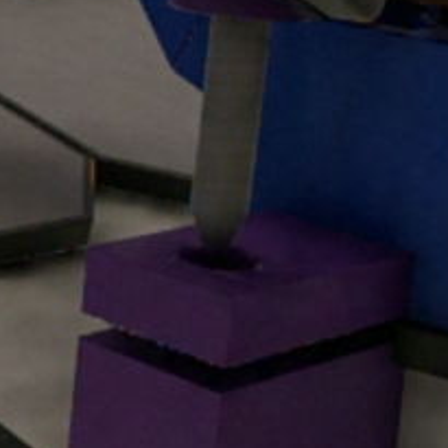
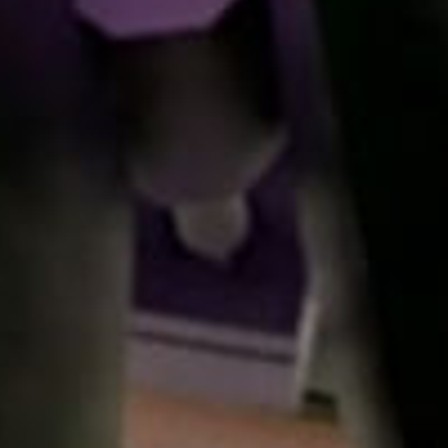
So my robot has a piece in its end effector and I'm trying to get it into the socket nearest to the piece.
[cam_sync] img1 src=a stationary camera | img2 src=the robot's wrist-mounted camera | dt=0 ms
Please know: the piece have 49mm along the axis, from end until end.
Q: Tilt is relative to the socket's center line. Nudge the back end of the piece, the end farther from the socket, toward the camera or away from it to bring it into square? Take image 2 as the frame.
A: Toward the camera

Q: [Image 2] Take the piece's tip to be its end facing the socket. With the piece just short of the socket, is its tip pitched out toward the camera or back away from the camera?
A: Out toward the camera

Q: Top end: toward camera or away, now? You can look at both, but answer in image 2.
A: away

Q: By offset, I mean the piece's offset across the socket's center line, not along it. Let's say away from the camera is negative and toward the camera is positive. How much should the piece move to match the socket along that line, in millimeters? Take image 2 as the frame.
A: -2 mm
